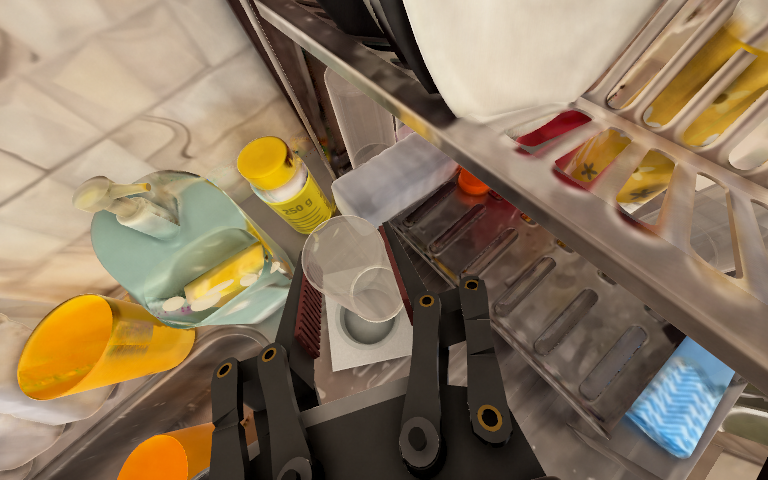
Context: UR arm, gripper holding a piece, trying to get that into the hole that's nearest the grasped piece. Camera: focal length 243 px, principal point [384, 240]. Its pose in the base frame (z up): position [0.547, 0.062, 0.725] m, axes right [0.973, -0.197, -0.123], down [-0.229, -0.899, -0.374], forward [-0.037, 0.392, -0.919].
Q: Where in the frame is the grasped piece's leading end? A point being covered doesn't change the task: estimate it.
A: [377, 292]

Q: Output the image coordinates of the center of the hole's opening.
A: [367, 314]

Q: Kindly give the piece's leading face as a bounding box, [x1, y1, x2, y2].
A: [350, 265, 406, 322]

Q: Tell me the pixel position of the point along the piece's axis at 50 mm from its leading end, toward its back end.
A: [368, 281]

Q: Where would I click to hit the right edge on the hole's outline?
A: [395, 313]

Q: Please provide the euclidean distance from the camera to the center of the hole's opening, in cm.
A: 29.5 cm

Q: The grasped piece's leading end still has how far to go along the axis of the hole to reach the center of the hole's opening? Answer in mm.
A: Can't tell exactly when looking along the axis: roughly 6 to 37 mm. A side view would settle it.

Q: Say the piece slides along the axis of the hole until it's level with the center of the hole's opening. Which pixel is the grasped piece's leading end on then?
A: [381, 297]

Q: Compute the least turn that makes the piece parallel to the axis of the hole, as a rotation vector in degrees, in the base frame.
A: [1, 1, 0]

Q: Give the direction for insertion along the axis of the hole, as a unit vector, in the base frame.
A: [0.00, 0.00, -1.00]

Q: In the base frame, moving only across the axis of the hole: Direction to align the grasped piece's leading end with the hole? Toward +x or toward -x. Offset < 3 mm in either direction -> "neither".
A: -x

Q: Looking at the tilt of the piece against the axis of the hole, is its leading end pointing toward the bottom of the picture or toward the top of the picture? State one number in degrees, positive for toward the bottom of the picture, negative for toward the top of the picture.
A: 1

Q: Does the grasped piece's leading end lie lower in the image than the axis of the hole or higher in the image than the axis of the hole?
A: higher

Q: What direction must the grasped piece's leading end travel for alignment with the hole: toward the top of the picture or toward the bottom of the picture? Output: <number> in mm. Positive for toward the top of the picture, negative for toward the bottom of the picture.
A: -19.0

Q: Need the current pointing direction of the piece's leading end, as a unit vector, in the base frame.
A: [0.02, -0.01, -1.00]
